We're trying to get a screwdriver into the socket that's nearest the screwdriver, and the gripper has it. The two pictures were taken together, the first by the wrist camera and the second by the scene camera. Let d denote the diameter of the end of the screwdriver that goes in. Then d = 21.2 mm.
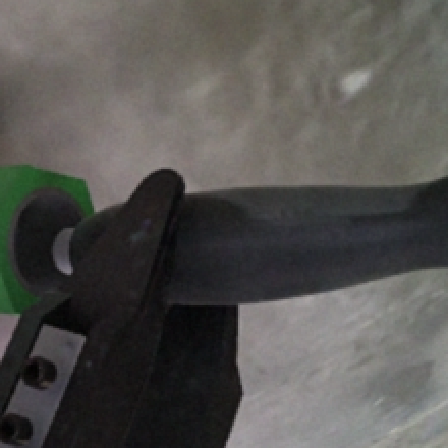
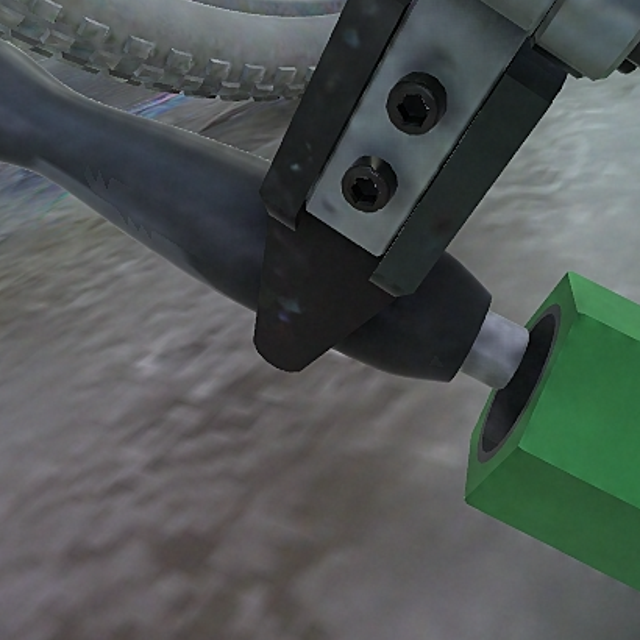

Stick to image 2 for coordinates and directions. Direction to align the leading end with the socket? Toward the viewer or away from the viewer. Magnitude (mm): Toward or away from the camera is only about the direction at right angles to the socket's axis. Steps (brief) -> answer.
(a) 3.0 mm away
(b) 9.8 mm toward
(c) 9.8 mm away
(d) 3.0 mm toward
Image 2: leading end at [514, 360], socket at [517, 382]
Image 1: leading end at [67, 251], socket at [52, 243]
Let g be the gap along the axis, d the offset away from image 2's camera, and s the offset downward in image 2
s ≈ -2.6 mm
In image 2 it looks 1.8 mm out along the axis: 0.98 g + 0.2 d = 1.8
In image 1 it looks 3.4 mm out along the axis: 0.7 g + 0.69 d - 0.19 s = 3.4
Solving: g = 1.2 mm, d = 3.0 mm
=> d

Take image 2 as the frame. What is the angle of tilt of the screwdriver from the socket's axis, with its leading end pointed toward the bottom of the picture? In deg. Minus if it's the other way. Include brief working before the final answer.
Leading end at [514, 360]
50 mm back along its center line: [220, 214]
If it were straight, that would be at [221, 213]
The difference has a component of 0.8 px toward the bottom of the picture
At about 6.52 px/mm, that's 0.8 / 6.52 = 0.1 mm
Its rear end leans asin(0.1 / 50) = 0° that way
=> 0

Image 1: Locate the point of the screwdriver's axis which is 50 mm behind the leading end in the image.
[273, 243]

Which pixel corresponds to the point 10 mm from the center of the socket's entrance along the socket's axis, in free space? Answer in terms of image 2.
[456, 351]

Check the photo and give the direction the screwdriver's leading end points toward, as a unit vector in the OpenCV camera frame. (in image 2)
[0.90, 0.44, -0.03]

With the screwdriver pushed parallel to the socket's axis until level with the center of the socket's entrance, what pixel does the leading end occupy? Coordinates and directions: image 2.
[521, 364]

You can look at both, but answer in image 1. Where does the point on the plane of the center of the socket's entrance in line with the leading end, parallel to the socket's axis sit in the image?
[63, 251]

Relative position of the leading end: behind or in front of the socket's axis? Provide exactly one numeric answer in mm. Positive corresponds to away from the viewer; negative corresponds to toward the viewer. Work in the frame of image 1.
3.6
